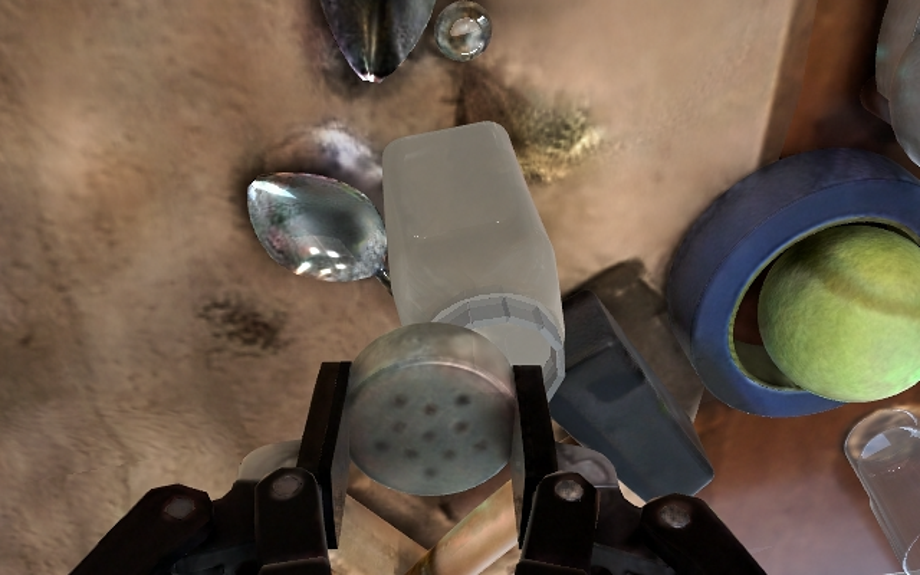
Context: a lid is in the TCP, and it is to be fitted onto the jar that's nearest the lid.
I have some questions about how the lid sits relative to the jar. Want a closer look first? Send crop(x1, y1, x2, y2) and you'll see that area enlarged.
crop(160, 75, 660, 575)
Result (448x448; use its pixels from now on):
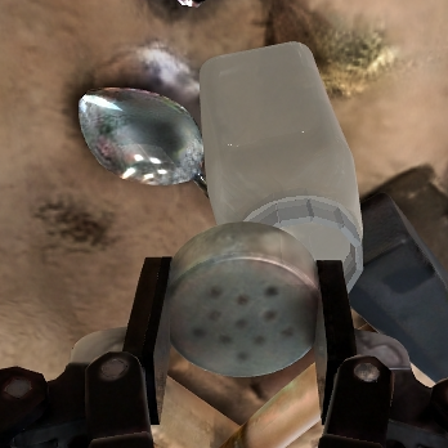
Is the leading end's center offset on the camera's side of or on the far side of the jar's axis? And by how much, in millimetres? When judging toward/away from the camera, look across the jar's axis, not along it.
camera's side, 3.4 mm
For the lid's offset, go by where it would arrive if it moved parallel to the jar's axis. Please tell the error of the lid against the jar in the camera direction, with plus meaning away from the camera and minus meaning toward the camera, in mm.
-3.4 mm
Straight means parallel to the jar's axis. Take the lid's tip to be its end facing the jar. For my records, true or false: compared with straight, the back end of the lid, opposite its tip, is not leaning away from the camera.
True
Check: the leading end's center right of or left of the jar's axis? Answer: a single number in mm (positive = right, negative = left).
-16.5
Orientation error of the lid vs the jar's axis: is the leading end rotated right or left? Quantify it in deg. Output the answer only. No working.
right, 5 deg
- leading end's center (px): (242, 282)
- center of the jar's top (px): (301, 268)
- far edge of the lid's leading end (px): (254, 340)
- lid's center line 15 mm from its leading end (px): (242, 318)
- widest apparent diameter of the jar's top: 126 px
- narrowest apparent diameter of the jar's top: 95 px
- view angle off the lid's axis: 37 deg
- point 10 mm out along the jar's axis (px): (307, 292)
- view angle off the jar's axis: 42 deg
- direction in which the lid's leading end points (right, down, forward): [-0.02, -0.50, 0.87]
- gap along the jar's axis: 5.2 mm
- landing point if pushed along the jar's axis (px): (241, 270)
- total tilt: 7 deg
